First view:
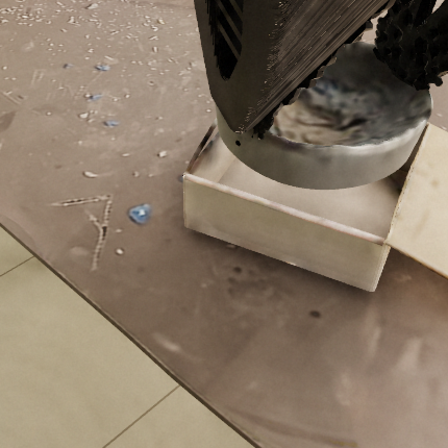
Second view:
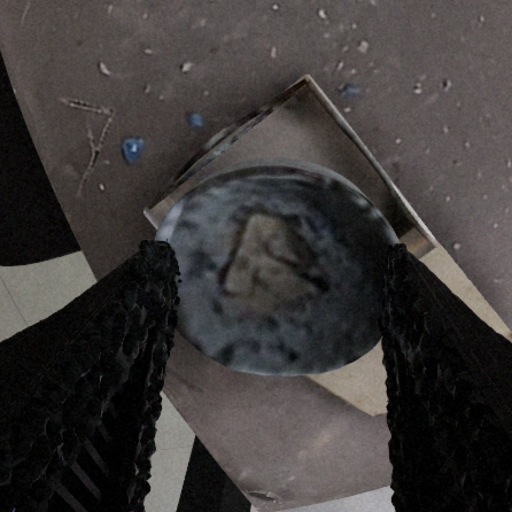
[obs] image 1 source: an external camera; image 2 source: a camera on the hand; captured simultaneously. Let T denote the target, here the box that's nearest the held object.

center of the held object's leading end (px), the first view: (313, 131)
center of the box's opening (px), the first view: (314, 149)
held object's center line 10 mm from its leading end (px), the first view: (319, 98)
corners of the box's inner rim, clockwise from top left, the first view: (259, 81), (430, 125), (385, 239), (185, 175)
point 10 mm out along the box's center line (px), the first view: (319, 118)
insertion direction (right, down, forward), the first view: [-0.01, 0.72, 0.70]
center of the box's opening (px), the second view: (292, 234)
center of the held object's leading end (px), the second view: (277, 258)
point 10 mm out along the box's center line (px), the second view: (291, 251)
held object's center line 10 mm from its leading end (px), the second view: (276, 279)
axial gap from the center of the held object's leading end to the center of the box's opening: 8.3 mm
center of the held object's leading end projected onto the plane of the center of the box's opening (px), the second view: (279, 242)
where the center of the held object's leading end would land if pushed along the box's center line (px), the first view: (309, 157)

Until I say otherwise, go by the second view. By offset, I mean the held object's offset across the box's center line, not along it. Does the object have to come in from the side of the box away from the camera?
Yes

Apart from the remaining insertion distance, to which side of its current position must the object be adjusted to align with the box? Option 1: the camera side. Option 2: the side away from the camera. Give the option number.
1

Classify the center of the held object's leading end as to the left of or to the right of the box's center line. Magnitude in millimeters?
left, 2.8 mm

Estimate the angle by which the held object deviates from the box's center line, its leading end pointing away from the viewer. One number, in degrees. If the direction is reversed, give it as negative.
-1

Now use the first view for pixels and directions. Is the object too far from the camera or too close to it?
Too close to the camera, by 3.7 mm.

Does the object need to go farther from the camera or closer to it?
Farther from the camera, by 3.7 mm.

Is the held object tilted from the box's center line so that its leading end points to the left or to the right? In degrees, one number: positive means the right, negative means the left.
-1

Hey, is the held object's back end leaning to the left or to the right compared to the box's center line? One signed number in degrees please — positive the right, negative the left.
+1
